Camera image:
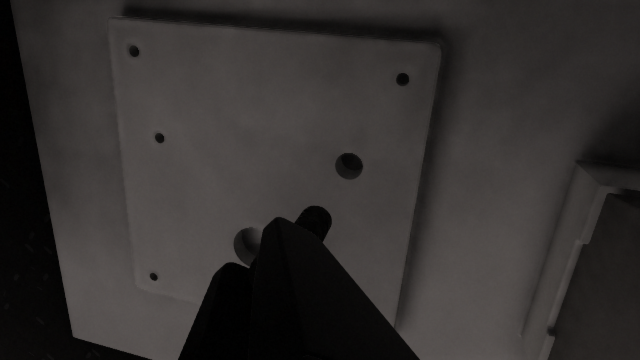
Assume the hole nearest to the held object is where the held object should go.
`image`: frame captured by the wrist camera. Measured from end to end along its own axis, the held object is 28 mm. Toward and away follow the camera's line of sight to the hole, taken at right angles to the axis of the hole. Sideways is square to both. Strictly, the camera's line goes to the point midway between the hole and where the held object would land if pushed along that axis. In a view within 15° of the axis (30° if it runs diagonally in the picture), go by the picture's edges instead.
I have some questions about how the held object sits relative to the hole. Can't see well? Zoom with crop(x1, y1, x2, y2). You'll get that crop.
crop(250, 130, 390, 270)
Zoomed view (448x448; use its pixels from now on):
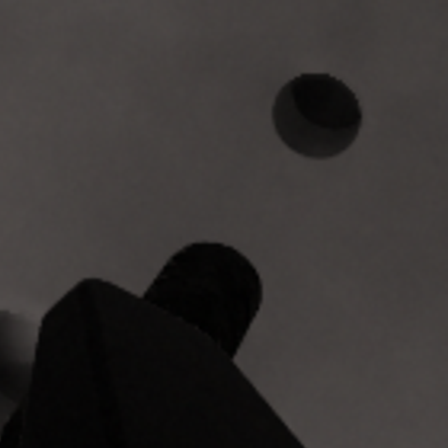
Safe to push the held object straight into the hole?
Not yet. Shift the held object 4.4 mm nearer to the camera. Then push it straight in.
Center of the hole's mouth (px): (316, 116)
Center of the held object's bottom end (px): (213, 286)
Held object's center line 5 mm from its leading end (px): (196, 313)
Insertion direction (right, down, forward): [0.25, -0.34, 0.91]
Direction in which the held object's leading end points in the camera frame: [0.25, -0.33, 0.91]
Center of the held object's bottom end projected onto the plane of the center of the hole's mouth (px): (296, 151)
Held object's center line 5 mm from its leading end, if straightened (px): (196, 313)
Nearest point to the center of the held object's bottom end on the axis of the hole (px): (237, 243)
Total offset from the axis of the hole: 4.4 mm
